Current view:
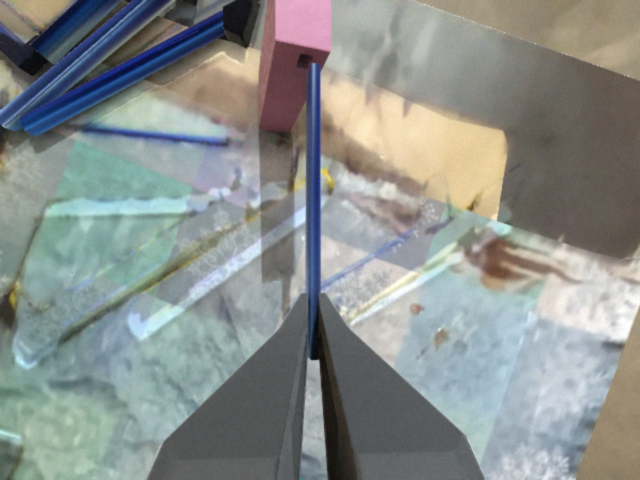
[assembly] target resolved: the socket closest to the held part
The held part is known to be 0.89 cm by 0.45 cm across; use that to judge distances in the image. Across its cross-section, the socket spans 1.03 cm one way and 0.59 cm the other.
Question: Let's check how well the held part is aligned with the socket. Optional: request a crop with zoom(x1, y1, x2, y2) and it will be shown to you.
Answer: zoom(270, 30, 390, 150)
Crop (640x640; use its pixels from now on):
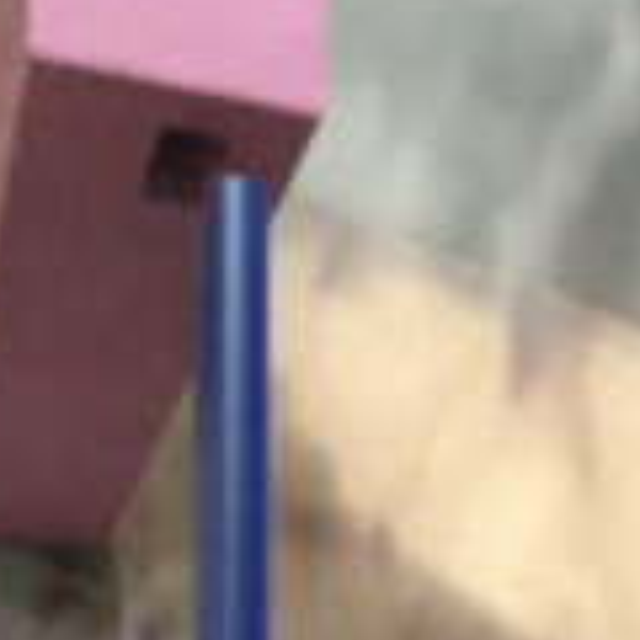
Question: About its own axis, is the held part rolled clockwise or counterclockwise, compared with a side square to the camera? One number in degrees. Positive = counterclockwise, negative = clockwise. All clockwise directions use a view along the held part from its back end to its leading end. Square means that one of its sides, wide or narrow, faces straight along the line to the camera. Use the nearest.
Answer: -18
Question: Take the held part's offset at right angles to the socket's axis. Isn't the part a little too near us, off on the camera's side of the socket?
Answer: Yes
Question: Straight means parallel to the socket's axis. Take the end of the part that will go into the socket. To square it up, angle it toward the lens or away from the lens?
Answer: Toward the lens
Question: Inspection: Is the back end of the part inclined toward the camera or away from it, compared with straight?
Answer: The back end is inclined 6° toward the camera.
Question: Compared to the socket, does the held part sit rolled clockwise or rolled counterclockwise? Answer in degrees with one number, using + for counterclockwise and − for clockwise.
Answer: -3
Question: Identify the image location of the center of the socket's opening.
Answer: [183, 168]
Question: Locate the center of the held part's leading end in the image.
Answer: [230, 211]
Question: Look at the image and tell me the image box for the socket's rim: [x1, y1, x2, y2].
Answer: [138, 123, 231, 208]
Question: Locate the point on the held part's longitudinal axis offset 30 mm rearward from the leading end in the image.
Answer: [230, 547]
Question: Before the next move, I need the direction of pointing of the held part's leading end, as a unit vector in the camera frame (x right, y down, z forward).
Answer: [0.00, -1.00, 0.08]
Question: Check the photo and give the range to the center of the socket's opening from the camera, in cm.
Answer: 15.0 cm
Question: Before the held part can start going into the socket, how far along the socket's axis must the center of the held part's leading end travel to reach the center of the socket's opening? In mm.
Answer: 4 mm
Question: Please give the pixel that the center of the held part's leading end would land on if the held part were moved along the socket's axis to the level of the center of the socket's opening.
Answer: [230, 159]
